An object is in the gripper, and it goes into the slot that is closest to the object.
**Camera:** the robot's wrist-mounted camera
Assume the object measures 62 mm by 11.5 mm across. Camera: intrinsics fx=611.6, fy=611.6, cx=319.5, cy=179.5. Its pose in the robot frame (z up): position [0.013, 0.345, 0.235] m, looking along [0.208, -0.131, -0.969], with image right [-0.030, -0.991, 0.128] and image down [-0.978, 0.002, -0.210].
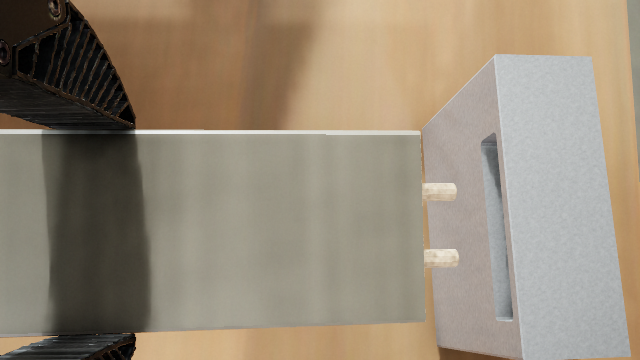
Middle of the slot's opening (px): (495, 225)
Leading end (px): (455, 224)
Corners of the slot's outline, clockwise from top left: (480, 141), (495, 130), (513, 321), (496, 320)
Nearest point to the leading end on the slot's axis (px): (448, 226)
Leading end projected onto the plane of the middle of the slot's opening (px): (504, 224)

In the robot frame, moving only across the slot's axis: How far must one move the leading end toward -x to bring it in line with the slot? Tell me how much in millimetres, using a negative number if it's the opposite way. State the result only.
0

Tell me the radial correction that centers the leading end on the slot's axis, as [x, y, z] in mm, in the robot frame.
[0.4, 0.0, -7.1]

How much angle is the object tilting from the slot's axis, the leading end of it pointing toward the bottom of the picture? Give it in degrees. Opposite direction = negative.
0

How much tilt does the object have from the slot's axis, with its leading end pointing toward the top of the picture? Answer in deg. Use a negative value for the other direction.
0

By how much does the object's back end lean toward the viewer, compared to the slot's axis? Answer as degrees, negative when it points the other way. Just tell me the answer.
0

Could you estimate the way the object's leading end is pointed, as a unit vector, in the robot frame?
[0.00, -1.00, 0.01]

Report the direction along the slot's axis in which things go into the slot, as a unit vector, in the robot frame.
[0.00, -1.00, 0.00]

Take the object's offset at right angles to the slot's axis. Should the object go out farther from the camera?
Yes

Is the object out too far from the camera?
No

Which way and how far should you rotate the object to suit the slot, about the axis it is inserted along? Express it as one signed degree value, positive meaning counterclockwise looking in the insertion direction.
+8°

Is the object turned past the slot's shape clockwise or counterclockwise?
clockwise

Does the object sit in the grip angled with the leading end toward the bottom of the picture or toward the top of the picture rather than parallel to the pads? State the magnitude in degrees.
0°

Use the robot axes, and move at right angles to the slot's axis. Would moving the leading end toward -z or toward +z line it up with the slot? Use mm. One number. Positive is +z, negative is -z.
-7
